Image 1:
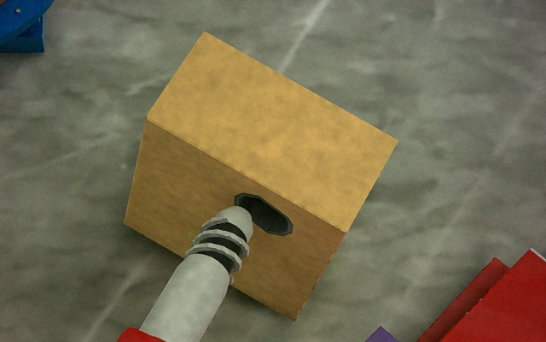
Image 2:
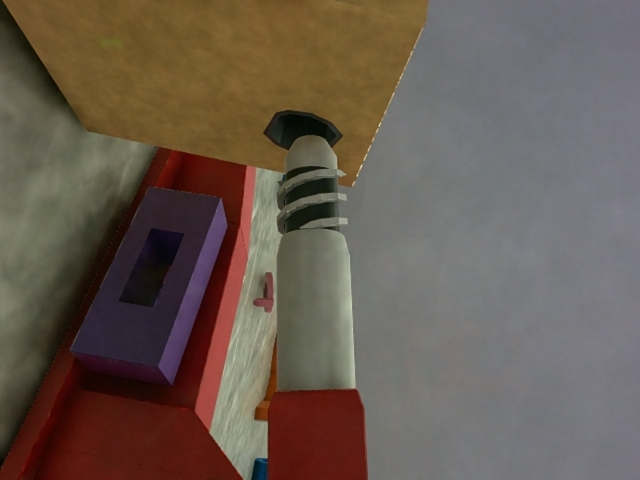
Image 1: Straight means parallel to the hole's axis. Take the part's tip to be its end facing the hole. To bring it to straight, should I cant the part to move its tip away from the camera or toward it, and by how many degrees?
Tip toward the camera, 12°
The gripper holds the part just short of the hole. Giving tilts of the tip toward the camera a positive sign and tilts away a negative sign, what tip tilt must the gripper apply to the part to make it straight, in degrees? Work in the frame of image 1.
+12°
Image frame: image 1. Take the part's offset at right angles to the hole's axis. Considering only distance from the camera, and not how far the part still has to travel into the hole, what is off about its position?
It is too close to the camera
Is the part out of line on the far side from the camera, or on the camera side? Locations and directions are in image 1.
On the camera side, 2 mm.
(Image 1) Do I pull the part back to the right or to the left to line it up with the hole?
right
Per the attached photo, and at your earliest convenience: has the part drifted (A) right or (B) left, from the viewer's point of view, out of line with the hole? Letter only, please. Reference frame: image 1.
B
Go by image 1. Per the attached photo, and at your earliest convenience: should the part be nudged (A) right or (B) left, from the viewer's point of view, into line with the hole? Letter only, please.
A
